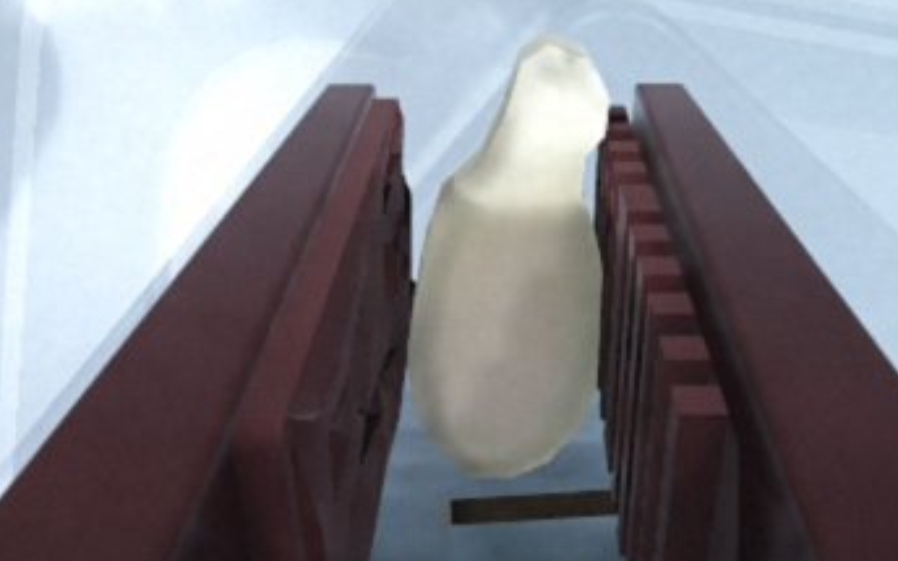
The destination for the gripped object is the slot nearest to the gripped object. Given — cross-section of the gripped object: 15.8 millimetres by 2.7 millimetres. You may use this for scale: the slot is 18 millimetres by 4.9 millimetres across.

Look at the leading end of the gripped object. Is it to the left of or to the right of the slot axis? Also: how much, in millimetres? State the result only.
5.3 mm left
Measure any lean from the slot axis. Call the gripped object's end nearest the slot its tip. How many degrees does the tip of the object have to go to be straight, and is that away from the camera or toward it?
10°, toward the camera
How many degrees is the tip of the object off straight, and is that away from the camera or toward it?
10°, away from the camera
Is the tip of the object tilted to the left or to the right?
The tip is tilted to the left.
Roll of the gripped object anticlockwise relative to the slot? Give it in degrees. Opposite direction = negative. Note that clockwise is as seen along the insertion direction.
2
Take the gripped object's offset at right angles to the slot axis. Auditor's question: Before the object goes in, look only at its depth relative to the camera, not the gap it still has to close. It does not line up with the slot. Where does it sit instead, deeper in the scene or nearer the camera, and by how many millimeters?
Deeper in the scene, 1.8 mm
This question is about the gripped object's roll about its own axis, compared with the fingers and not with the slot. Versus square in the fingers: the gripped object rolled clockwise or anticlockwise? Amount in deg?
10° anticlockwise
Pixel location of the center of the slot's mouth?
(559, 505)
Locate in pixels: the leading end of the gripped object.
(494, 469)
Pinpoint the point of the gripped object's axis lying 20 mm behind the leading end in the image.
(526, 242)
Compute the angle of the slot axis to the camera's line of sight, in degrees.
65
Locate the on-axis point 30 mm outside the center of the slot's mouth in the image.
(562, 130)
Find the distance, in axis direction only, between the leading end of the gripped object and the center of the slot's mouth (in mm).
2.3
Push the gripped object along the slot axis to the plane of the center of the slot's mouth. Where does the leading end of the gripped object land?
(495, 495)
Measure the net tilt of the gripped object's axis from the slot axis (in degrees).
13
